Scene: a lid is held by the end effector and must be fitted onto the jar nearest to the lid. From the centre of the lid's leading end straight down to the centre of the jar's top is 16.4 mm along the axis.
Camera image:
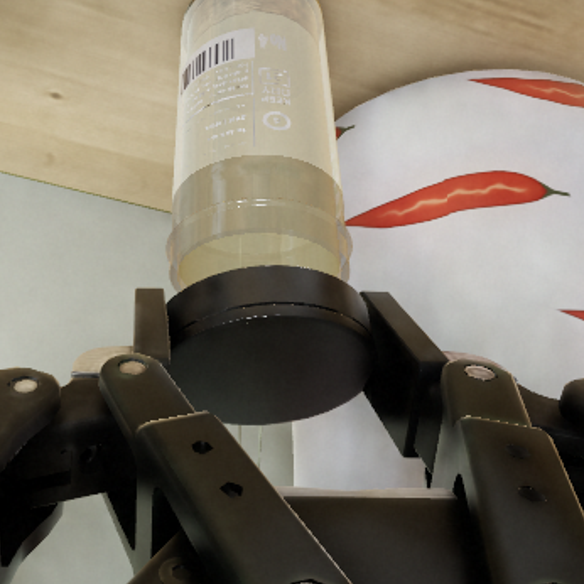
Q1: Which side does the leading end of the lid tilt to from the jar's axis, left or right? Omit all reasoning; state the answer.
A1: left
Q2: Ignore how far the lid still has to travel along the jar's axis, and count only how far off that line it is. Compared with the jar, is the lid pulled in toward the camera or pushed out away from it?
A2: Pulled in
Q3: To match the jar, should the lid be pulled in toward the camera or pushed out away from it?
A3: Pushed out
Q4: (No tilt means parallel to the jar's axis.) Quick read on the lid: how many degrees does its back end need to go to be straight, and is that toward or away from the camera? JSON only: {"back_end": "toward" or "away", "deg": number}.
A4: {"back_end": "away", "deg": 7}
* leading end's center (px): (258, 330)
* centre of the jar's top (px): (257, 277)
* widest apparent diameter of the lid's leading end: 214 px
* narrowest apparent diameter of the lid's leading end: 116 px
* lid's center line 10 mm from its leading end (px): (263, 366)
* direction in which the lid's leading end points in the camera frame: [0.01, -0.76, 0.65]
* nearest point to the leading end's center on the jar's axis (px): (259, 336)
